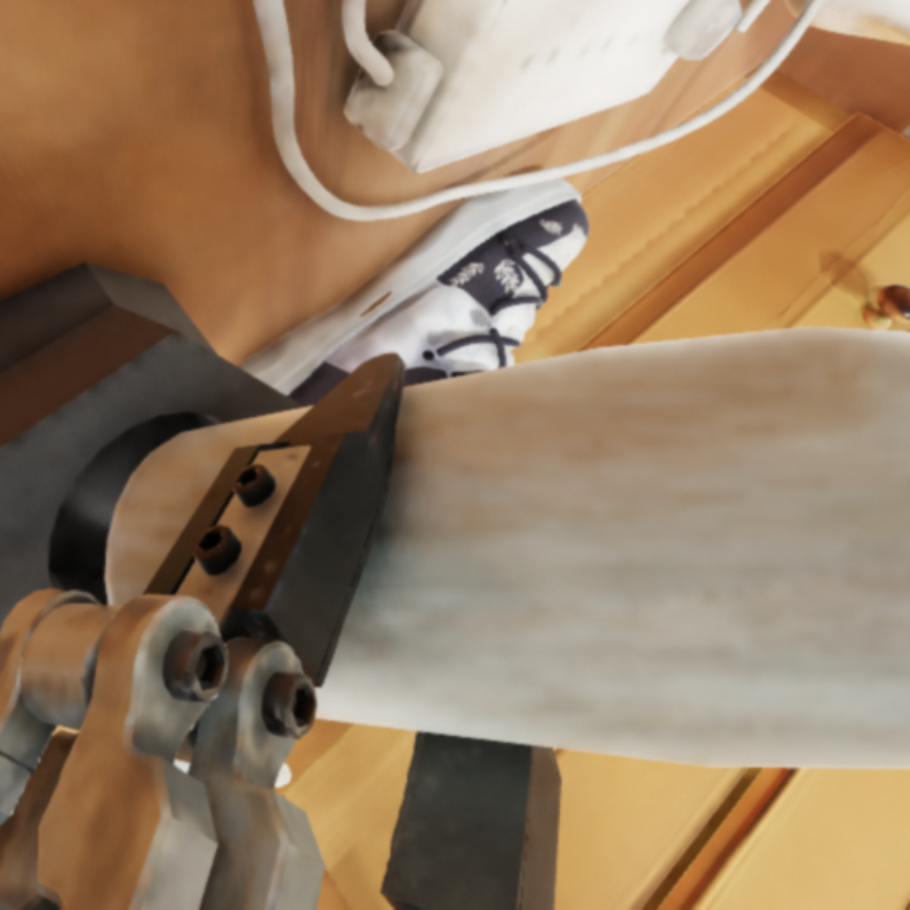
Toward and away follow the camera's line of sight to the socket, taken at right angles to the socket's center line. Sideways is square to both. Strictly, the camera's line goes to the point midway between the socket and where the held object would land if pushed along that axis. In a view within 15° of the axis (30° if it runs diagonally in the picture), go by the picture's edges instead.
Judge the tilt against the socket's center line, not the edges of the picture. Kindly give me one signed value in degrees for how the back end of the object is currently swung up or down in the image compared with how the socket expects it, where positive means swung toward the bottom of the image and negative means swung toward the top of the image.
-30°
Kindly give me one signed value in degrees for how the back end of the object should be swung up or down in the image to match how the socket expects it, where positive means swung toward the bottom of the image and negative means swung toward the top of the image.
+30°
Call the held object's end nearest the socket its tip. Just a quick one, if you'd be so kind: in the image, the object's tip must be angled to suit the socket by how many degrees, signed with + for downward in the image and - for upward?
-30°
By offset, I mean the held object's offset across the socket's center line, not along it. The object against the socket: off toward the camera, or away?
away
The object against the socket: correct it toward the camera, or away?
toward the camera
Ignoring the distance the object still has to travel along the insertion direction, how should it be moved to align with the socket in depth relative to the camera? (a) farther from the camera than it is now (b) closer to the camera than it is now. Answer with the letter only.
b
